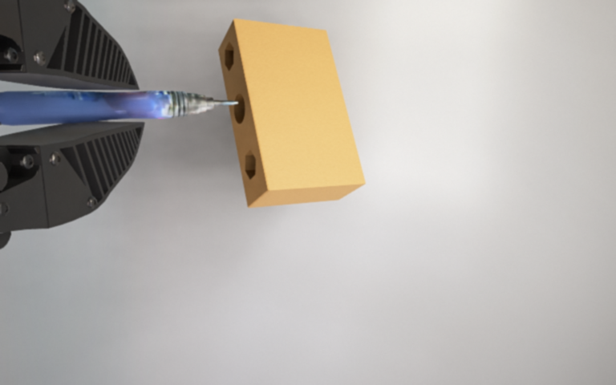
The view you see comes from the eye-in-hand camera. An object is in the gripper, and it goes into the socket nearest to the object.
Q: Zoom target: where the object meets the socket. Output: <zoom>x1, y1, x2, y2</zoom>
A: <zoom>170, 20, 310, 160</zoom>
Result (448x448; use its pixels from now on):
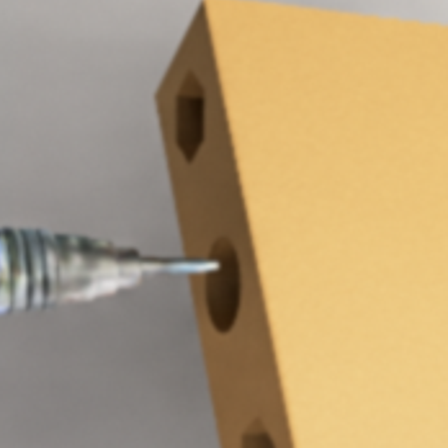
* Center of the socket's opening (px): [222, 285]
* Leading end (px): [218, 264]
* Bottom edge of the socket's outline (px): [222, 333]
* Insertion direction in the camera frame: [0.87, -0.07, 0.49]
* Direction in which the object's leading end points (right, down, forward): [0.91, -0.11, 0.41]
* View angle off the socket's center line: 69 degrees
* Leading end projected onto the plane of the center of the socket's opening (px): [242, 265]
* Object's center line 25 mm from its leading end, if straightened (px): [31, 258]

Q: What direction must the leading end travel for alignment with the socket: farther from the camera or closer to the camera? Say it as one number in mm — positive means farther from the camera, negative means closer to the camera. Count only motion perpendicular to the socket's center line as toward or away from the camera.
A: 7.2

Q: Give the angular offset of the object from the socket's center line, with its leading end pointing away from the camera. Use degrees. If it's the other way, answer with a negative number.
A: -5

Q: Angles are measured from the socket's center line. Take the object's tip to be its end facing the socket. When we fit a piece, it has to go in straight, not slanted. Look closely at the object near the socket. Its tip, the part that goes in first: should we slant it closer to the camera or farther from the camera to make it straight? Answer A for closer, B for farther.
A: B

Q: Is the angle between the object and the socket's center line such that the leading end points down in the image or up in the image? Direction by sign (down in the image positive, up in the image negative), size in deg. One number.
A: -3

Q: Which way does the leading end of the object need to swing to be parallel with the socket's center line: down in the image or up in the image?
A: Down
